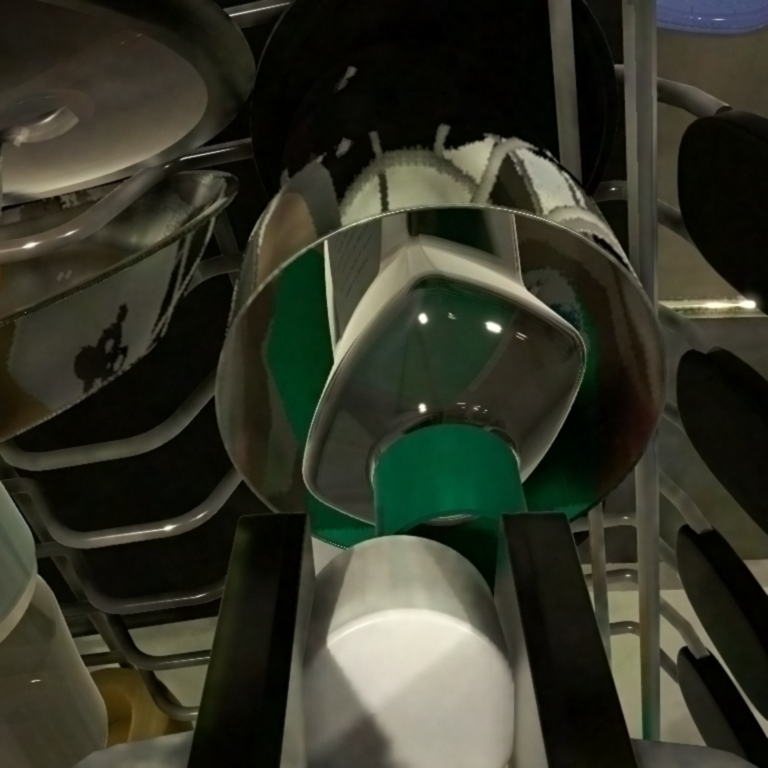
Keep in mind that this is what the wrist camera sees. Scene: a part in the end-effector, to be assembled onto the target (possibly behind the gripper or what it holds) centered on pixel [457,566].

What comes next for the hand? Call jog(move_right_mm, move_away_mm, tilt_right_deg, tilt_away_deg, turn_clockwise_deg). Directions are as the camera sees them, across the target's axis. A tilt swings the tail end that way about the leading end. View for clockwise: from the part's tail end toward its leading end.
jog(7.7, 0.3, -2, 24, 0)
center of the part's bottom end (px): x=398, y=627
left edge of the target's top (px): x=376, y=573
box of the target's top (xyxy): [376, 510, 537, 617]
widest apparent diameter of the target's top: 162 px
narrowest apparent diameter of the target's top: 107 px
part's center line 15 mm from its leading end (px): x=404, y=701
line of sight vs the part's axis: 28.8°
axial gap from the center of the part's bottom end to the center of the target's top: 8.7 mm
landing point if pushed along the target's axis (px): x=395, y=569
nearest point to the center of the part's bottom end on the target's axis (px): x=464, y=624
